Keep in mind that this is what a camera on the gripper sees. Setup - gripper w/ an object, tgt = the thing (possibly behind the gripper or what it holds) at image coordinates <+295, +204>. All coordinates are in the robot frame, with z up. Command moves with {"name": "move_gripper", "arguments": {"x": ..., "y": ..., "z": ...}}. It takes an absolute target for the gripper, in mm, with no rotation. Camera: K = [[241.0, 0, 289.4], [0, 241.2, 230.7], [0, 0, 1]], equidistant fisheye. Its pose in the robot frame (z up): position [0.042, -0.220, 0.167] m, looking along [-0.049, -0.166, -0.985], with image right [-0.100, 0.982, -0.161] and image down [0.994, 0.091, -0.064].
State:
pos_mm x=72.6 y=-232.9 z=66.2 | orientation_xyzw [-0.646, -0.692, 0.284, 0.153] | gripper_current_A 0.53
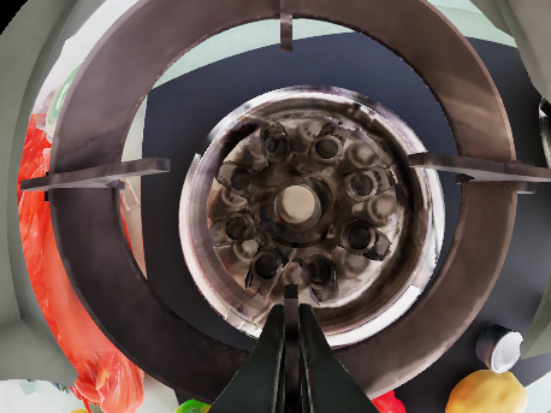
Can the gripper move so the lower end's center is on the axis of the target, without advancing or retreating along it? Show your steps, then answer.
Now at x=72.6 y=-232.9 z=66.2
Move by x=9.4 y=-1.5 z=0.0
x: 72.6 + 9.4 = 82.0
y: -232.9 - 1.5 = -234.4
z: 66.2 + 0.0 = 66.2
Final answer: {"name": "move_gripper", "arguments": {"x": 82.0, "y": -234.4, "z": 66.2}}
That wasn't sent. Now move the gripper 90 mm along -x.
{"name": "move_gripper", "arguments": {"x": -17.4, "y": -232.9, "z": 66.2}}
